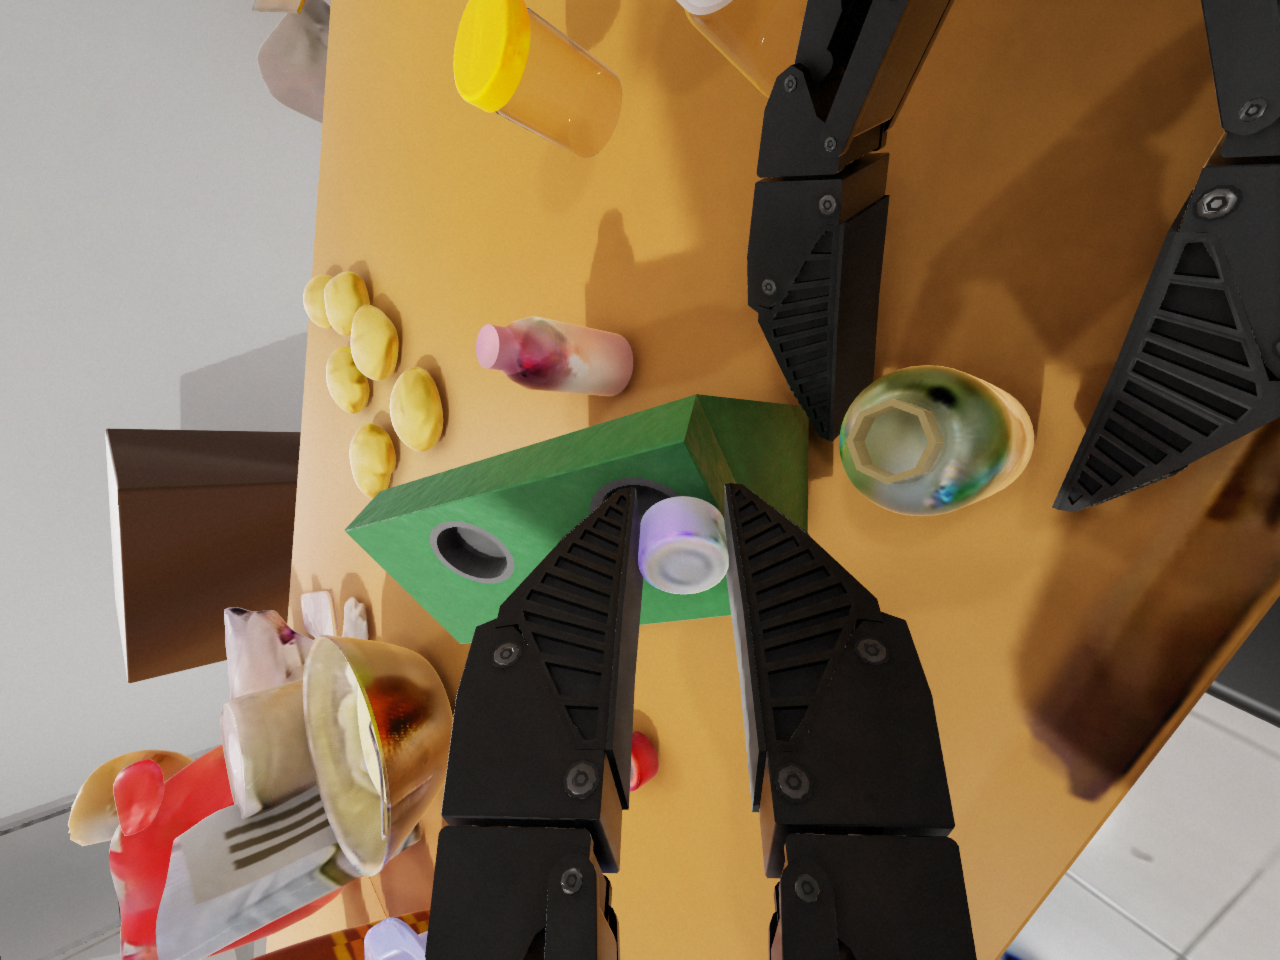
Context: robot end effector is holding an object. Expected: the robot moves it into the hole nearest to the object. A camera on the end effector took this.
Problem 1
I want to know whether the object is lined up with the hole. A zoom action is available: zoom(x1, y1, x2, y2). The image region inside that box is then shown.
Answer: zoom(550, 360, 860, 670)
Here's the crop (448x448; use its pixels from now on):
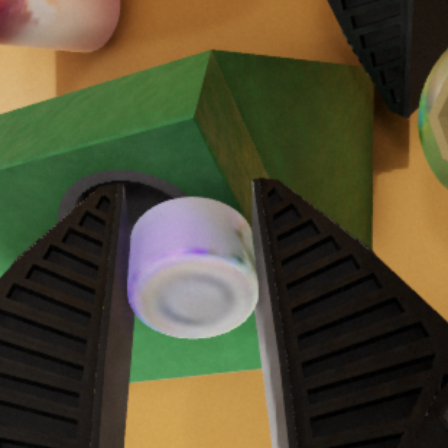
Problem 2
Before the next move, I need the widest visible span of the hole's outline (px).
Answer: 128 px
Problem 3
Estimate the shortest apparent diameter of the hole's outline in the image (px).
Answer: 89 px
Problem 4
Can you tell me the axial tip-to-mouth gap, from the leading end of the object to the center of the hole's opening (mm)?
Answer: 4 mm
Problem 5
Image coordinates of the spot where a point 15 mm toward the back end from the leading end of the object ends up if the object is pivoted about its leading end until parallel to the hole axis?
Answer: x=178, y=298
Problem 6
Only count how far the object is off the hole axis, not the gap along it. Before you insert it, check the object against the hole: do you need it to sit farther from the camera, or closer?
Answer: Farther
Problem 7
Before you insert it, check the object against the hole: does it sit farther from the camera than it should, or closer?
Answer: Closer
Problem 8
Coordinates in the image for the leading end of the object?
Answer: x=191, y=239
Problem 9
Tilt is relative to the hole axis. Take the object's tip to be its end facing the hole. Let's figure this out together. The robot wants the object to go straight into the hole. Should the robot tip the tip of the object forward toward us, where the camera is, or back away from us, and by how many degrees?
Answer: Forward toward us, 3 degrees.
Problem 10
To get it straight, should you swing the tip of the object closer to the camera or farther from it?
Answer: closer
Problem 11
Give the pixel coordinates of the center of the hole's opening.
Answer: x=132, y=230
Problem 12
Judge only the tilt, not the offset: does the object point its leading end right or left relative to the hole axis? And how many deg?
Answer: Left, 9 degrees
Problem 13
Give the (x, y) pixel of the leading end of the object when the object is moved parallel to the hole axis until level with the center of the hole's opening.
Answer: x=194, y=224
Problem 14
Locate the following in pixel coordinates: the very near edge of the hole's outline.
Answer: x=143, y=183
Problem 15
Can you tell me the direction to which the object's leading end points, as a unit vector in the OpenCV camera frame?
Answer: [0.05, -0.62, 0.78]
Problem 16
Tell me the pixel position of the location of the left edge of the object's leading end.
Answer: x=131, y=230
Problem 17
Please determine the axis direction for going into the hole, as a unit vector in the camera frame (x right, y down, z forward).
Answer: [0.21, -0.63, 0.75]
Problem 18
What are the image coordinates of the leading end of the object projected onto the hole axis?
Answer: x=128, y=244
